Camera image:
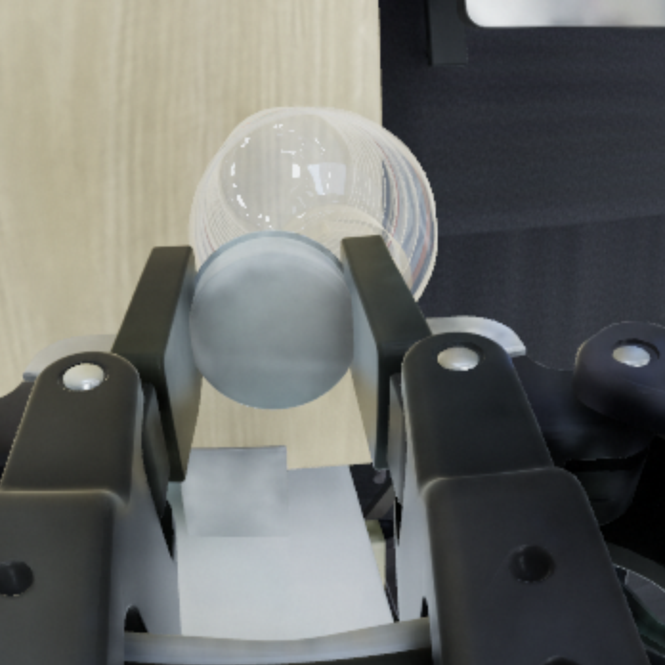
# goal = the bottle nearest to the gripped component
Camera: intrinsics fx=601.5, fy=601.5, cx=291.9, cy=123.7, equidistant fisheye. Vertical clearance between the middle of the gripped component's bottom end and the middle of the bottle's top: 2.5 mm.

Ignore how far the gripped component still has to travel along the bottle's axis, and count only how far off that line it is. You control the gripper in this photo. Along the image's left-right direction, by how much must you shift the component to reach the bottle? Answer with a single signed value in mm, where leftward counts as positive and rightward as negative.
-13.0 mm
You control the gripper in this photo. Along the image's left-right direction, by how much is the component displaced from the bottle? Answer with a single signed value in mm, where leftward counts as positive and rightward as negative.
+13.0 mm
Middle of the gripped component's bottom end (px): [272, 310]
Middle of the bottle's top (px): [343, 288]
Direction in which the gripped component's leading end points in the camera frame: [-0.05, -0.05, 1.00]
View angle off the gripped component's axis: 20°
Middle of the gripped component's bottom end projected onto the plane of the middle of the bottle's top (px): [271, 306]
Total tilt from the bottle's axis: 1°
